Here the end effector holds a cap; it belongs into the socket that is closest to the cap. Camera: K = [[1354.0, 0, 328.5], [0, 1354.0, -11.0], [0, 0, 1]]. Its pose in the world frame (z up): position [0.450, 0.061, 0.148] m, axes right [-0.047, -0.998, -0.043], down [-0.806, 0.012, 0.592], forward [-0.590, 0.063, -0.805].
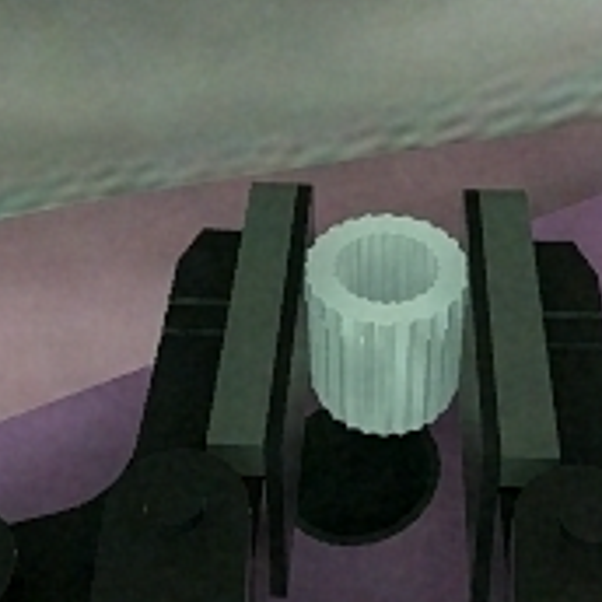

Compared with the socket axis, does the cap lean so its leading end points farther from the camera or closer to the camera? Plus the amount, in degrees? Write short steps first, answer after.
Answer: If it were straight, the cap would be seen about 38° from end-on
It's seen about 44° from end-on
Its rear end leans 44 - 38 = 6° farther from the camera, so its leading end points closer to the camera
So: 6° closer
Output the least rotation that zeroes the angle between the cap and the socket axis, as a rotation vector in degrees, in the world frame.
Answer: [1, -7, 7]
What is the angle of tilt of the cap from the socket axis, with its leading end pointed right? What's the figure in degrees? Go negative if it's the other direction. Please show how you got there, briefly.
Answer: Leading end at (384, 387)
10 mm back along its center line: (385, 318)
If it were straight, that would be at (373, 327)
The difference has a component of 13.7 px right
At about 9.47 px/mm, that's 13.7 / 9.47 = 1.4 mm
Its rear end leans asin(1.4 / 10) = 8° that way, so its leading end points left
So: -8
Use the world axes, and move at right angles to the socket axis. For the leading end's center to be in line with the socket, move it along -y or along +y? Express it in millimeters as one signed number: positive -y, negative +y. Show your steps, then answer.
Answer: Move right ≈ -4.9 mm, along [0.09, -0.98, -0.18]
Move farther from the camera ≈ 1.0 mm, along [-0.02, 0.18, -0.98]
y: -4.9 × -0.98 + 1.0 × 0.18 = 5.0 mm
So: -5.0
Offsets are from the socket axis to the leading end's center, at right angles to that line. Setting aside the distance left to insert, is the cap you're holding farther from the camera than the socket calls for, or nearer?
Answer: Nearer
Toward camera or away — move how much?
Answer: 1.0 mm away from the camera.
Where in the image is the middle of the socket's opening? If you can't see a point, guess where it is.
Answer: (356, 468)
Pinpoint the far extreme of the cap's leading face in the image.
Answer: (372, 336)
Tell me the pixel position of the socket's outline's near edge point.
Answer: (368, 534)
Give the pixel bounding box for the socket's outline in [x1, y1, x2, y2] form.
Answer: [283, 406, 430, 536]
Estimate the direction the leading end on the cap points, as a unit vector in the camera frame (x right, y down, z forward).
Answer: [0.01, 0.87, 0.49]
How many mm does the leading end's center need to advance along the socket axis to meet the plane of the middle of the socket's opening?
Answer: 14.7 mm
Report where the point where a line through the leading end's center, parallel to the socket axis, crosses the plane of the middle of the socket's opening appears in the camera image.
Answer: (398, 467)
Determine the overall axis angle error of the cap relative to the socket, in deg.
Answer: 10
